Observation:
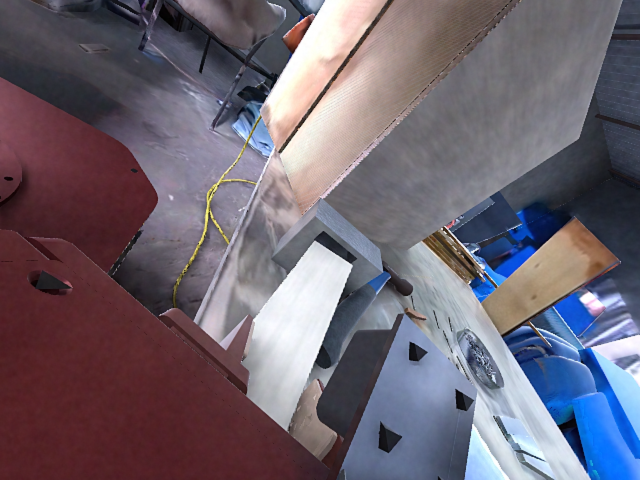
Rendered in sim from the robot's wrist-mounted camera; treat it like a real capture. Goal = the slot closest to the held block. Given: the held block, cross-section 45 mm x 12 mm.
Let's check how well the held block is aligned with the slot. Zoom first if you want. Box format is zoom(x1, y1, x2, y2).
zoom(180, 180, 460, 460)
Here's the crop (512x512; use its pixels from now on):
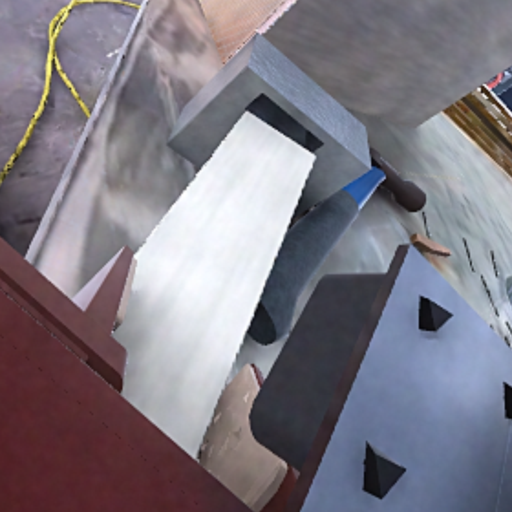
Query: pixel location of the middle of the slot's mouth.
[285, 126]
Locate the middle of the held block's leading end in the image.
[276, 140]
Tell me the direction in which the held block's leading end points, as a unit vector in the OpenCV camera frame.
[0.34, -0.46, 0.82]
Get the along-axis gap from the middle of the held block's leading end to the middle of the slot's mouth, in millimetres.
9.5
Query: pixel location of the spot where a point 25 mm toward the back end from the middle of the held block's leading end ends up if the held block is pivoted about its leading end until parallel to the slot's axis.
[272, 171]
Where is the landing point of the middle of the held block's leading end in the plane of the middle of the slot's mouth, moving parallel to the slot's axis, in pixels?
[278, 129]
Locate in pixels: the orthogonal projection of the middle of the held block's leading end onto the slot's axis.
[283, 136]
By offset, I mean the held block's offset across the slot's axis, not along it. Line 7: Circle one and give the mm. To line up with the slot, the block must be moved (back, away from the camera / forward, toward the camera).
Forward, toward the camera, 2.8 mm
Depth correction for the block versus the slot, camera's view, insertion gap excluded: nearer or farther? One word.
nearer
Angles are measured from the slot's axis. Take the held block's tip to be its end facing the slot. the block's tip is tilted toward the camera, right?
no
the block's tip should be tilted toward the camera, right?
yes
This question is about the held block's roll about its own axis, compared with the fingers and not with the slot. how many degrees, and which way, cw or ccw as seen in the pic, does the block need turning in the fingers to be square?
16° cw
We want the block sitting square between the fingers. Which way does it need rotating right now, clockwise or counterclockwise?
It needs rotating clockwise, by 16°.
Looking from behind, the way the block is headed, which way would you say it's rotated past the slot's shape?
Counterclockwise.
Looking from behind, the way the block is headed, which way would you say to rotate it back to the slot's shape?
Clockwise.
